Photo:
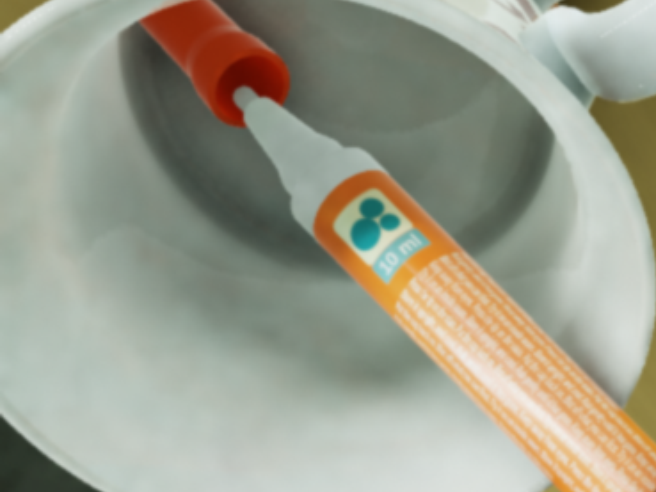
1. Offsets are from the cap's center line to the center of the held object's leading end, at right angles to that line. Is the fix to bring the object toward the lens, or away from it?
Away from the lens, 2.5 mm.

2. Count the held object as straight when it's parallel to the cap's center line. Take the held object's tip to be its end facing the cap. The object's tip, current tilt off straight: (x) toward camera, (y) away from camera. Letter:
x

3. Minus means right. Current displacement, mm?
1.7 mm
